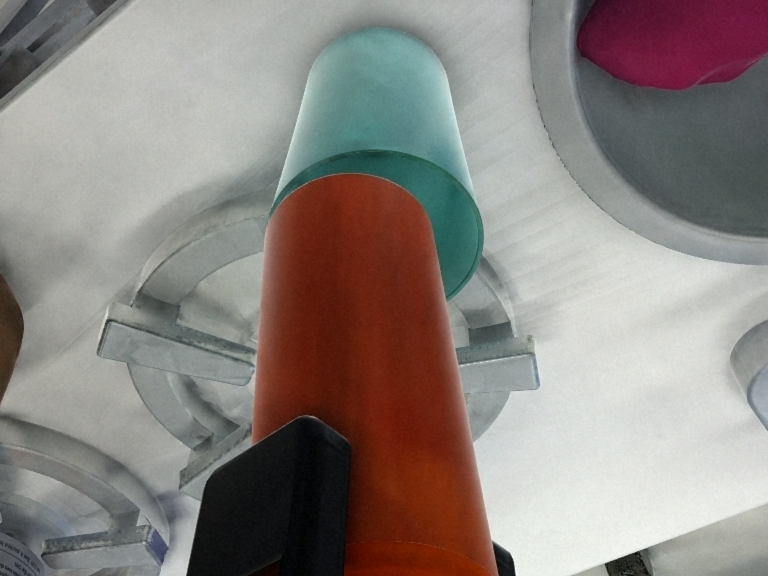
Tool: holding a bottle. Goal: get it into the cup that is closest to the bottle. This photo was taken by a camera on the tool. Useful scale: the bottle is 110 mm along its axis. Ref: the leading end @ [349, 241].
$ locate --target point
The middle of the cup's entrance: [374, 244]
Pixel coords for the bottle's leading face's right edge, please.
[432, 240]

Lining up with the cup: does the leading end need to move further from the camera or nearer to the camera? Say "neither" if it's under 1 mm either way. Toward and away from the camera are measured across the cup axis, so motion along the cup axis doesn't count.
Further

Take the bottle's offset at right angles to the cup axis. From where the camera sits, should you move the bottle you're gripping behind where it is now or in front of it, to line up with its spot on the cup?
Behind

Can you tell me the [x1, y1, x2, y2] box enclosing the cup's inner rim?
[271, 155, 478, 320]

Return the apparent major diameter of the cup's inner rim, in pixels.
207 px

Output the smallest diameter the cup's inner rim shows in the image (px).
164 px

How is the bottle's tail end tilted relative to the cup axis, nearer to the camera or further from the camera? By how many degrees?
Nearer, 1°

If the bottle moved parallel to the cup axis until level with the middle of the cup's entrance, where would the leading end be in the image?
[350, 209]

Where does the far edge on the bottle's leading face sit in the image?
[347, 304]

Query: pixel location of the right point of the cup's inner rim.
[478, 248]

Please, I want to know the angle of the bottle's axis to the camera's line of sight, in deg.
37°

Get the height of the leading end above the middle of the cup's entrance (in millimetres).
11 mm

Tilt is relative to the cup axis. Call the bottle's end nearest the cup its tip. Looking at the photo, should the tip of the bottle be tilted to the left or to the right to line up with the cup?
To the right.

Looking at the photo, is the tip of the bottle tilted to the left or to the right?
To the left.

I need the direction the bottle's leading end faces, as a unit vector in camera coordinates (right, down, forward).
[-0.07, -0.64, 0.76]
